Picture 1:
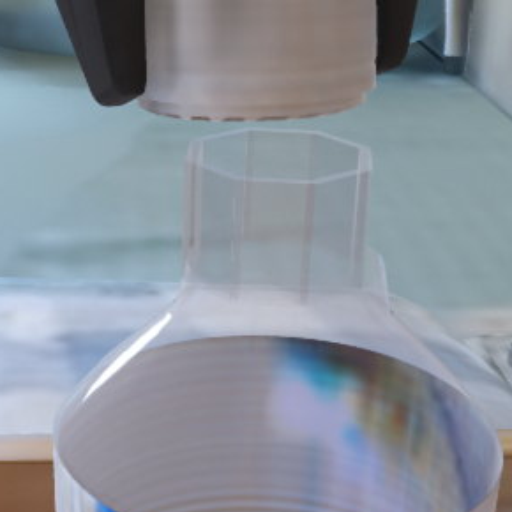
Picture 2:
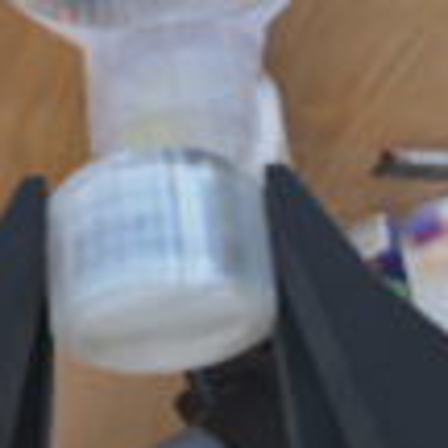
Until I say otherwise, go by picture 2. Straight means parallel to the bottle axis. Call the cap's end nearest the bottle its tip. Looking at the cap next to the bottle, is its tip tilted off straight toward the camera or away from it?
Its tip is tilted off away from the camera.
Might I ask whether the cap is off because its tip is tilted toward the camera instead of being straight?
No
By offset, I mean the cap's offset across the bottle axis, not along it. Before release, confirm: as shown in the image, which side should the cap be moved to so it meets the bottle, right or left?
Right
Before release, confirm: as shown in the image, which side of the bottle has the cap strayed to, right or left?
Left
